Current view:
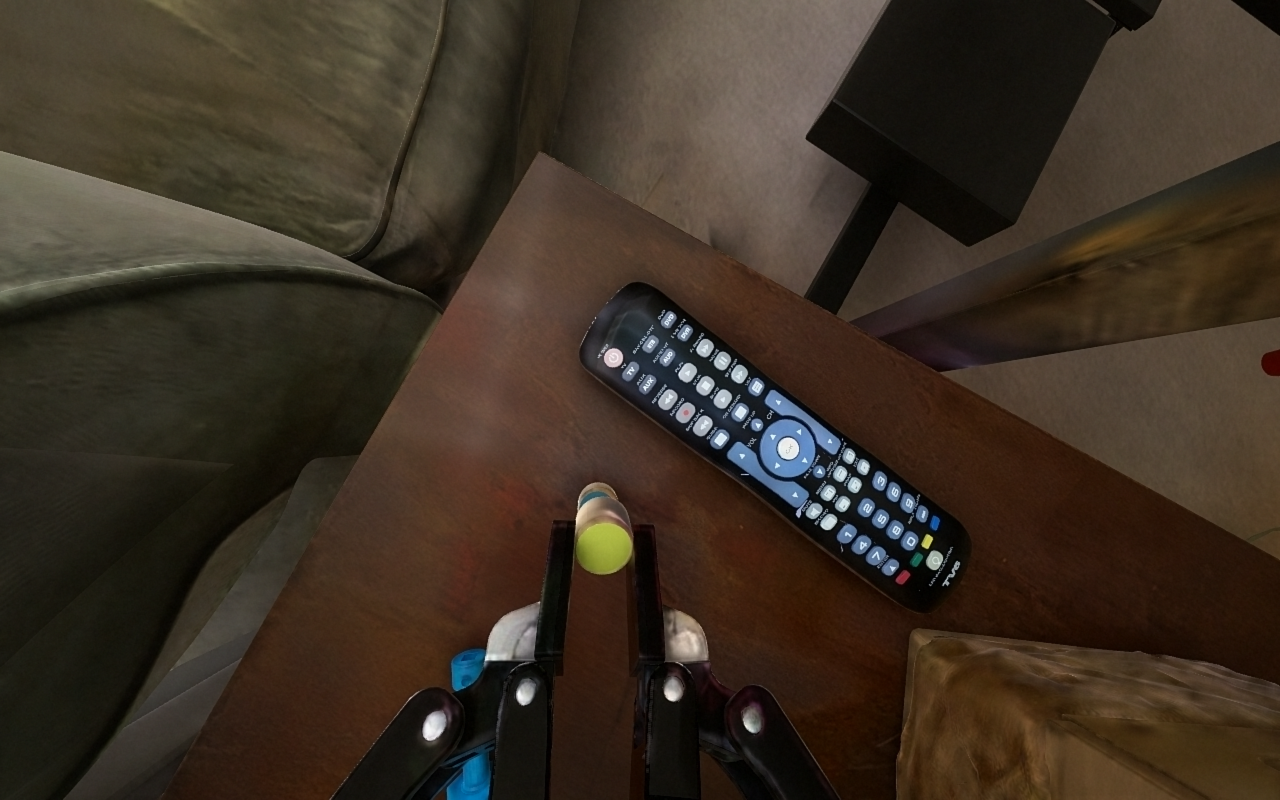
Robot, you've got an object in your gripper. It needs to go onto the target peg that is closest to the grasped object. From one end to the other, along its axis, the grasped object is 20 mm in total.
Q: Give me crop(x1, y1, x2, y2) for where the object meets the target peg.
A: crop(540, 450, 650, 560)
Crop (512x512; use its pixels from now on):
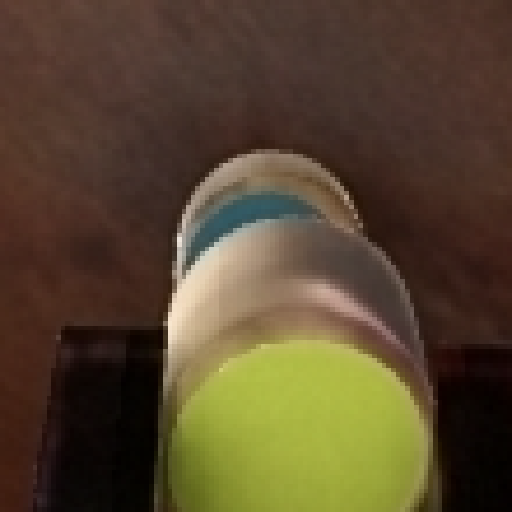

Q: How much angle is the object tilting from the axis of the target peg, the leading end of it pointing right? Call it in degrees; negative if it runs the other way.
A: 0.6

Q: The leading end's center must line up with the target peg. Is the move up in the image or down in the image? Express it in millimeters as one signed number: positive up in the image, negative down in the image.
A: -1.8

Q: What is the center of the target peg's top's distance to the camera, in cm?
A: 18.4 cm

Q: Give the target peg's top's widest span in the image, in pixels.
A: 203

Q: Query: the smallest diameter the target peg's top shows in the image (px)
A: 195

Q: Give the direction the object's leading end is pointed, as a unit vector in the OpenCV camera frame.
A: [-0.12, -0.11, 0.99]

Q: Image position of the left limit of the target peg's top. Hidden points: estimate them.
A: [174, 276]

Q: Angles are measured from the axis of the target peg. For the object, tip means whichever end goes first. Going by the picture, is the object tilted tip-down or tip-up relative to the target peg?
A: tip-up

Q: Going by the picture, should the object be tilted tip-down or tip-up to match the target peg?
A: tip-down

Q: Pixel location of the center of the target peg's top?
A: [274, 274]

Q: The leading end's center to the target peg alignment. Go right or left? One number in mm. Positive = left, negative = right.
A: 0.1

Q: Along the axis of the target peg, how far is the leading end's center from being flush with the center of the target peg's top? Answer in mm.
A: Hard to tell when looking along the axis: probably 23 to 42 mm. A side view would help.

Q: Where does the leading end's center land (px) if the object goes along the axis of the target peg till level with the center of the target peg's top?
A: [276, 254]

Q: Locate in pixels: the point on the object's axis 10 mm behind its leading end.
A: [294, 390]

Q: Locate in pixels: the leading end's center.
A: [290, 332]
